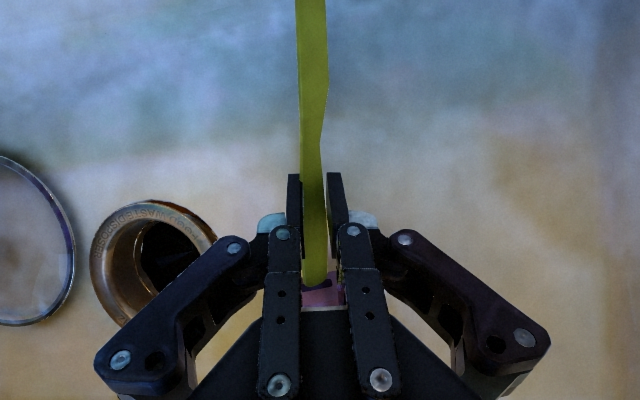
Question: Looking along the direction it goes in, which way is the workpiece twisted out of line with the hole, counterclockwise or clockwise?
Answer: It's twisted 20° counterclockwise out of line.
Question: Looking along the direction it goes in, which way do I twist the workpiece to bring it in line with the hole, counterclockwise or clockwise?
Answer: Twist it 20° clockwise.
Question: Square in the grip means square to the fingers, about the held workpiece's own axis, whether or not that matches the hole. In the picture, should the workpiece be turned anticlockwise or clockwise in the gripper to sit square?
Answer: clockwise
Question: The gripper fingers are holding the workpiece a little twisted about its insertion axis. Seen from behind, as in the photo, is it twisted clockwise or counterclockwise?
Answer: Counterclockwise
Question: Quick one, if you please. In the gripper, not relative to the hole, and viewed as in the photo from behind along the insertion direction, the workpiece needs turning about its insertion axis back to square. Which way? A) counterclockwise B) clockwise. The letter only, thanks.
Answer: B
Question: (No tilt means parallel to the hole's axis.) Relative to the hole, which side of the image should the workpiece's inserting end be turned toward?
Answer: Right
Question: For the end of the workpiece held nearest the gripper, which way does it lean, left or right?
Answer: right
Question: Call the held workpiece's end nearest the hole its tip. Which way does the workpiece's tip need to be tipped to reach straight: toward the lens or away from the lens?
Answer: Away from the lens, by 4°.
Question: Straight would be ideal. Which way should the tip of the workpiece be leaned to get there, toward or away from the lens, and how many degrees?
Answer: Away from the lens, 4°
